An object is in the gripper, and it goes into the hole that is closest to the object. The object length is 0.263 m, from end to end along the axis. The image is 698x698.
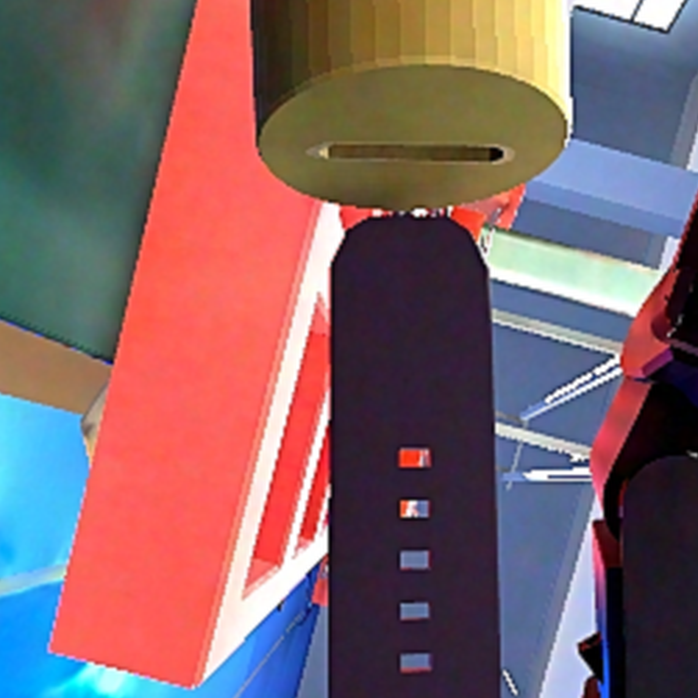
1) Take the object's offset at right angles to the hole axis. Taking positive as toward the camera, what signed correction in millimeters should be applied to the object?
+5.6 mm

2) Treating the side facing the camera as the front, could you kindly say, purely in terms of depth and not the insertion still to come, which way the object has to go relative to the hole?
Toward the front

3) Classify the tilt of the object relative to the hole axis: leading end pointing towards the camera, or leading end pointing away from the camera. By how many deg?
2 degrees away
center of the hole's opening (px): (413,152)
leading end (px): (408,218)
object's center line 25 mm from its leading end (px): (415,416)
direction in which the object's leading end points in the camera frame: [-0.03, -1.00, 0.01]
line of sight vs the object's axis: 68 degrees
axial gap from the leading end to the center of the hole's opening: 5.6 mm
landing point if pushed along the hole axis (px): (406,173)
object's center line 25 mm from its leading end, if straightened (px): (416,417)
